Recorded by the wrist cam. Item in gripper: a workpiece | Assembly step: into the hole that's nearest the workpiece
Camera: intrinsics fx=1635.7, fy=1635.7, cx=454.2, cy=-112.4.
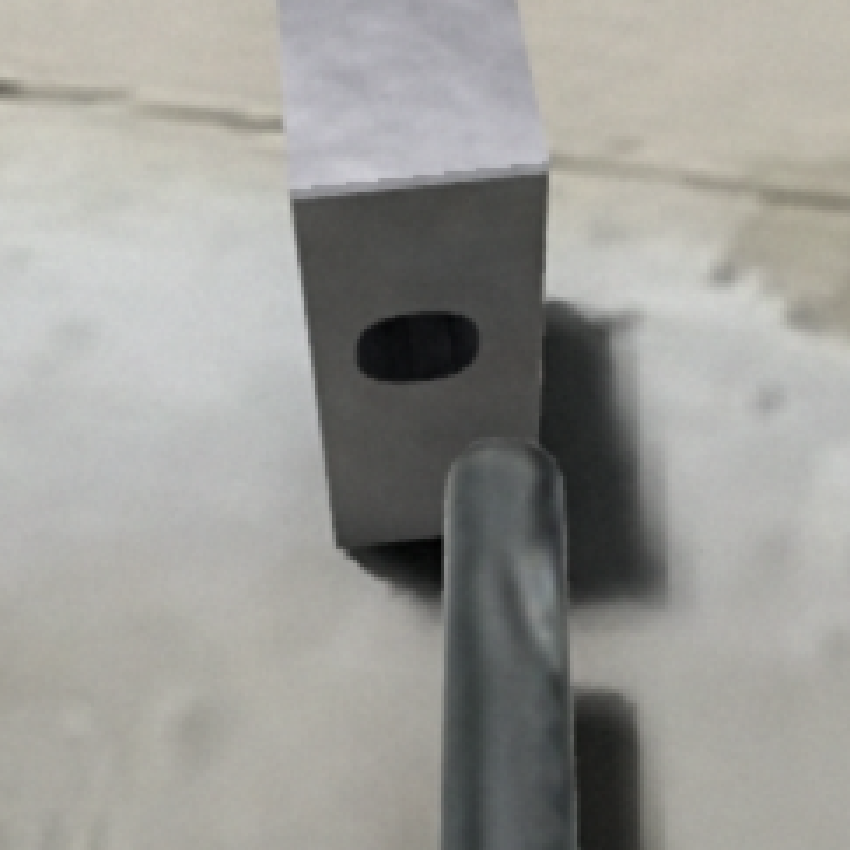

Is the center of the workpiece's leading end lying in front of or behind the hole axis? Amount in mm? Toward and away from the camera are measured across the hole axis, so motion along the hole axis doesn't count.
2 mm behind
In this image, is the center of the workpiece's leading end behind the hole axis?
yes
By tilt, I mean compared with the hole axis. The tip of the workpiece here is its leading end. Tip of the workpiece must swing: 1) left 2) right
1
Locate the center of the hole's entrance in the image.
(417, 348)
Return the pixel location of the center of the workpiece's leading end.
(504, 459)
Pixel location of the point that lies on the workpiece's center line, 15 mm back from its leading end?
(505, 650)
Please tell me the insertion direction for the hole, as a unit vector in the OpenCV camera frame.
[-0.12, -0.67, 0.73]
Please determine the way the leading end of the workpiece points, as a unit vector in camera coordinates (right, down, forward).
[0.02, -0.61, 0.79]
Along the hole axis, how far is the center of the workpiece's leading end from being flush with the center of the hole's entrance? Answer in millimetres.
10 mm
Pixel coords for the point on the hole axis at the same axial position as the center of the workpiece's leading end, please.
(431, 458)
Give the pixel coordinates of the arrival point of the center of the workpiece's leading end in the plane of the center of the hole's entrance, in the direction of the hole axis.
(487, 350)
